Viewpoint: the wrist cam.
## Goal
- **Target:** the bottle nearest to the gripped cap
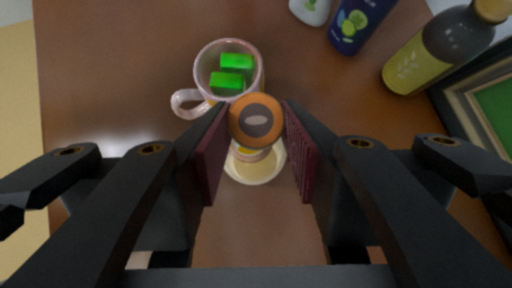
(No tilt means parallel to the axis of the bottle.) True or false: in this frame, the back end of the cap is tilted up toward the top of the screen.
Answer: False
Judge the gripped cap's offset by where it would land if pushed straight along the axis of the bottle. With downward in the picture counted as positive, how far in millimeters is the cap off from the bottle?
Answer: -3 mm
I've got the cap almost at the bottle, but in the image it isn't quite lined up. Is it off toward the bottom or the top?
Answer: top
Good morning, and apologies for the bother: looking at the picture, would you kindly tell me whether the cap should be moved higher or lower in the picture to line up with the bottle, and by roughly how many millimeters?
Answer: Lower, by 3 mm
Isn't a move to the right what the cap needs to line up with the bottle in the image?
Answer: No
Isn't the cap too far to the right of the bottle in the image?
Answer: Yes
